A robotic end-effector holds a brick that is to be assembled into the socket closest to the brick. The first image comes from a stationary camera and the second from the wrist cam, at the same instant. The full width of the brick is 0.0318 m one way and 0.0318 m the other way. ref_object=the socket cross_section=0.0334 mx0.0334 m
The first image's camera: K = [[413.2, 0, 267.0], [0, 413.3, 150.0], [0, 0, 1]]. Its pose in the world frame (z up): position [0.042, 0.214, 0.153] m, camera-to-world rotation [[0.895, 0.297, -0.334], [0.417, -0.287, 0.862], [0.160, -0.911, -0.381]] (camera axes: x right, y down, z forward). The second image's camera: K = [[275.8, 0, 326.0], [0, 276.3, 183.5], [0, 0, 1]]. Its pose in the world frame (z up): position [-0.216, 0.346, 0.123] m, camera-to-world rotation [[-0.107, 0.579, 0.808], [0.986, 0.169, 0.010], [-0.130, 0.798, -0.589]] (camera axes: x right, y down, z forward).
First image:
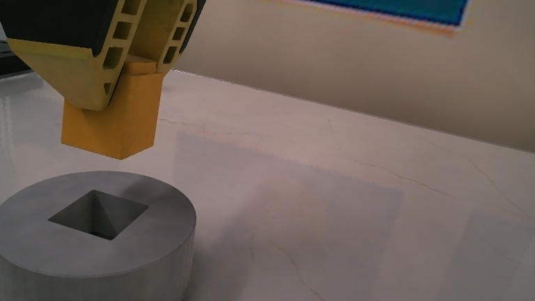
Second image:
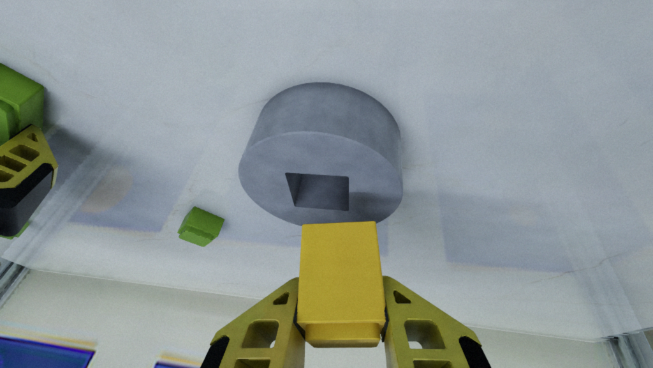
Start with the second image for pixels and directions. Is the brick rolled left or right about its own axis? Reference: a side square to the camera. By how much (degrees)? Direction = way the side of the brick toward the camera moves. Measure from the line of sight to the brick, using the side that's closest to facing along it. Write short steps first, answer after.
Across its leading end, its midline runs from [307, 239] to [374, 236]
Square to the camera, that would run from [307, 239] to [374, 237]
So it's rolled about 2° left
Final answer: Left, 2 degrees
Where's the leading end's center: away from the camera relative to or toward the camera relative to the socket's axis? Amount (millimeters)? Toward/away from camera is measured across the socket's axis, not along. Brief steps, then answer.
The second image: leading end at [340, 238], socket at [319, 193]
The first image: leading end at [109, 144], socket at [101, 212]
Let g be the gap along the axis, d the offset away from the second image's camera, and s the offset to the right in the second image
s ≈ 14.2 mm
In the second image it looks 19.1 mm out along the axis: 0.83 g + 0.56 d - 0.03 s = 19.1
In the first image it looks 33.1 mm out along the axis: 0.84 g - 0.36 d + 0.39 s = 33.1
Solving: g = 29.2 mm, d = -8.4 mm
Final answer: Toward, 8.4 mm
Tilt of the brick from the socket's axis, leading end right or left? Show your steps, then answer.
Leading end at [340, 238]
30 mm back along its center line: [342, 306]
If it were straight, that would be at [333, 305]
The difference has a component of 9.6 px right
At about 2.45 px/mm, that's 9.6 / 2.45 = 3.9 mm
Its rear end leans asin(3.9 / 30) = 7° that way, so its leading end points left
Final answer: Left
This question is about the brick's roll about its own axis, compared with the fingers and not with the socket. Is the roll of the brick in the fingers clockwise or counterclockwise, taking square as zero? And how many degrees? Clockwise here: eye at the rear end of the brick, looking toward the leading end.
Counterclockwise, 1 degree
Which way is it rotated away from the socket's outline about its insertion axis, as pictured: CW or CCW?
CCW
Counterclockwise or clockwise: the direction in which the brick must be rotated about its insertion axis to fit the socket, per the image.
clockwise
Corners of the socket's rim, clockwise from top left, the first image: [46, 220], [93, 189], [150, 206], [111, 240]
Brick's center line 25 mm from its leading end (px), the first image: [115, 94]
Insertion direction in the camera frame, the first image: [-0.16, 0.91, 0.38]
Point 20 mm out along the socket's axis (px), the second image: [313, 224]
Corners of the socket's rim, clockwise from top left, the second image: [284, 172], [348, 176], [348, 211], [294, 206]
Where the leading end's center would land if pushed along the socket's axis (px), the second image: [345, 188]
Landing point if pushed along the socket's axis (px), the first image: [108, 195]
